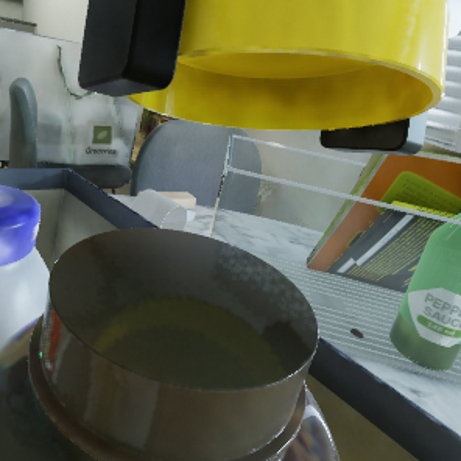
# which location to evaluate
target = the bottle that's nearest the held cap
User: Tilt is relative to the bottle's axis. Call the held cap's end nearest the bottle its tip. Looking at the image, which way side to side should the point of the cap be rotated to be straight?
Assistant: Left
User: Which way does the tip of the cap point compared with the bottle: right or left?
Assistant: Right
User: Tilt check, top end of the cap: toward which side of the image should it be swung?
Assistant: Right
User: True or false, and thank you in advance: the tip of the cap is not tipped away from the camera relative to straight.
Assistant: True
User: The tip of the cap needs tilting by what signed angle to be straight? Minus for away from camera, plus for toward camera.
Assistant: -19°
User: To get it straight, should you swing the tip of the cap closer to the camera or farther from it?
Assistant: farther
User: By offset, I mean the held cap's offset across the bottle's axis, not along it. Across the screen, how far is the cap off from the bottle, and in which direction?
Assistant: 6.5 mm to the right
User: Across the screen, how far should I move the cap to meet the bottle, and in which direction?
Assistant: 6.5 mm to the left
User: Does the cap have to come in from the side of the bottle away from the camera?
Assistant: Yes
